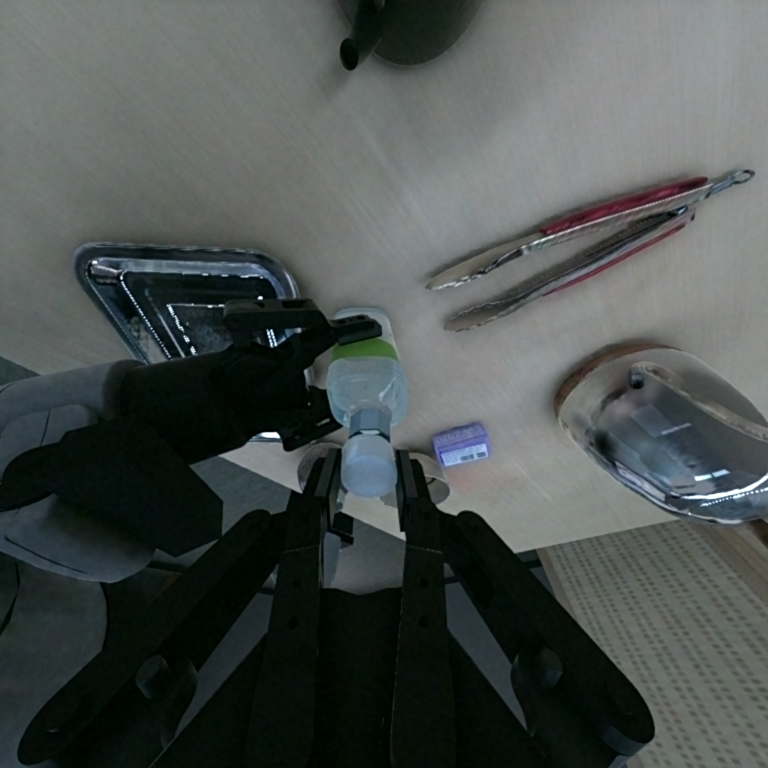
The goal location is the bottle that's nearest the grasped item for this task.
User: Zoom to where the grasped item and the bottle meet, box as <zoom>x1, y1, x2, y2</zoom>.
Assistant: <zoom>310, 410, 410, 510</zoom>
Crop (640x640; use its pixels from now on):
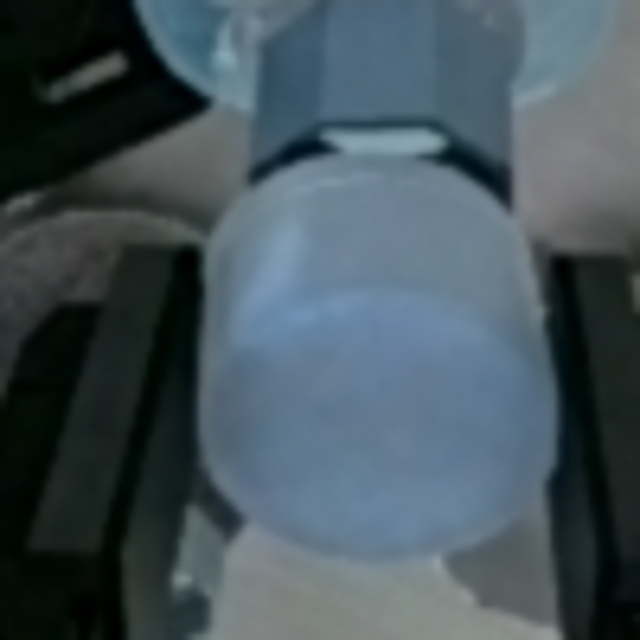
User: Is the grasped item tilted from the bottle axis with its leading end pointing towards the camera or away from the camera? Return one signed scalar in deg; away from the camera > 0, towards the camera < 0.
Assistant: 15
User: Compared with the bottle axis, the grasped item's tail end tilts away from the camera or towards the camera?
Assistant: Towards
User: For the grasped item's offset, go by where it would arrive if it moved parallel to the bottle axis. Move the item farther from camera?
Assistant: No
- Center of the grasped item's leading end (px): (369, 283)
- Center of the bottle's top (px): (381, 205)
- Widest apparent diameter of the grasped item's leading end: 330 px
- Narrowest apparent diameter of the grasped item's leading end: 256 px
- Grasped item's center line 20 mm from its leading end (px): (360, 444)
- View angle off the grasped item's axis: 41°
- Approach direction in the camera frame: [-0.01, -0.64, 0.77]
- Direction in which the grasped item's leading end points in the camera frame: [-0.02, -0.43, 0.90]
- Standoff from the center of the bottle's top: 6 mm
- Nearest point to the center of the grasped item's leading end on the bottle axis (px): (379, 254)
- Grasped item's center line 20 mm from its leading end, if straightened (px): (360, 481)
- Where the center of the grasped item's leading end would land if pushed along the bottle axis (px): (372, 234)
